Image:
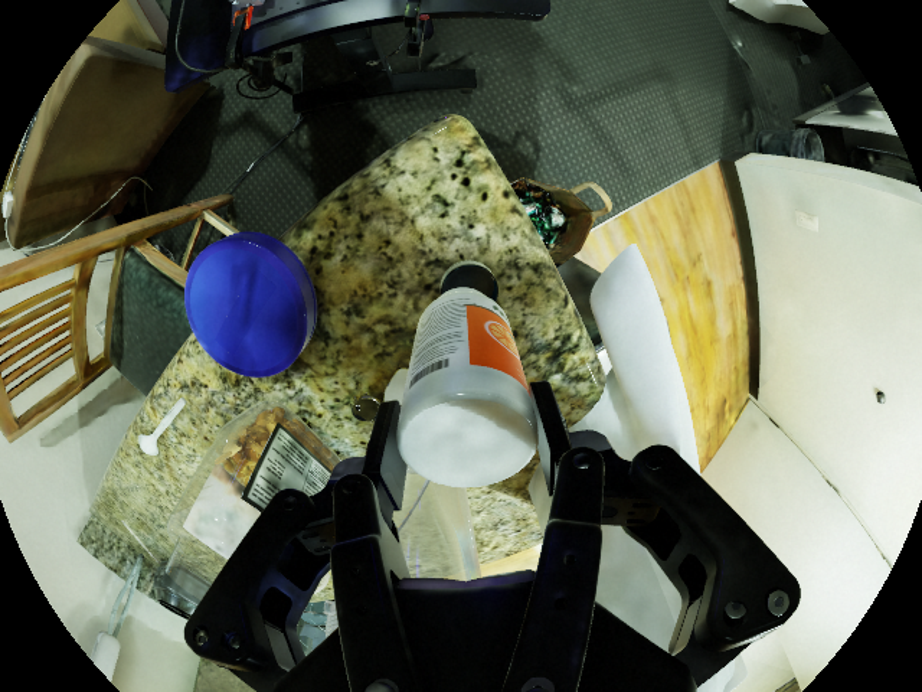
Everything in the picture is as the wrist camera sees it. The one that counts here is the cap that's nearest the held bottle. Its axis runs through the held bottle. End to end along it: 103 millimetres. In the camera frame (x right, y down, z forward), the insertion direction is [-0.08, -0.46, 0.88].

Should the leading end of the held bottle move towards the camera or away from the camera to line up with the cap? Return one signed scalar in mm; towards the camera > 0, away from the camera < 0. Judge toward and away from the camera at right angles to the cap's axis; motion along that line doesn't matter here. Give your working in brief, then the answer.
Leading end at (462, 316), cap at (469, 292)
Gap along the axis ≈ 31.3 mm
Pushed straight in, it lands at (459, 298)
Its miss has a component of 3.0 px away from the camera
Scale that way ≈ 1.38 px/mm
Offset = 3.0 / 1.38 = 2.2 mm
=> 2.2

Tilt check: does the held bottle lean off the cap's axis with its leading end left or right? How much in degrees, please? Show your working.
Leading end at (462, 316)
50 mm back along its center line: (464, 362)
If it were straight, that would be at (471, 357)
The difference has a component of 8.1 px left
At about 2.14 px/mm, that's 8.1 / 2.14 = 3.8 mm
Its tail end leans asin(3.8 / 50) = 4° that way, so its leading end points right
=> 4° right

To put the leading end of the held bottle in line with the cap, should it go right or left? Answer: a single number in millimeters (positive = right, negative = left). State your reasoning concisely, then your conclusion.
Leading end at (462, 316), cap at (469, 292)
Gap along the axis ≈ 31.3 mm
Pushed straight in, it lands at (459, 298)
Its miss has a component of 11.9 px left
Scale that way ≈ 1.47 px/mm
Offset = 11.9 / 1.47 = 8.1 mm
=> 8.1

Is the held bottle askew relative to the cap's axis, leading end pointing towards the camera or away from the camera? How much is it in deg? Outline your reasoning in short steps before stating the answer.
Leading end at (462, 316)
50 mm back along its center line: (464, 362)
If it were straight, that would be at (471, 357)
The difference has a component of 3.6 px away from the camera
At about 1.85 px/mm, that's 3.6 / 1.85 = 1.9 mm
Its tail end leans asin(1.9 / 50) = 2° that way, so its leading end points towards the camera
=> 2° towards

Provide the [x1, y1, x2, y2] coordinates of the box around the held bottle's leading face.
[432, 287, 493, 342]

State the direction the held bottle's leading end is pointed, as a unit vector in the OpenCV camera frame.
[-0.01, -0.51, 0.86]

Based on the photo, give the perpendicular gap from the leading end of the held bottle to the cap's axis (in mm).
8.4
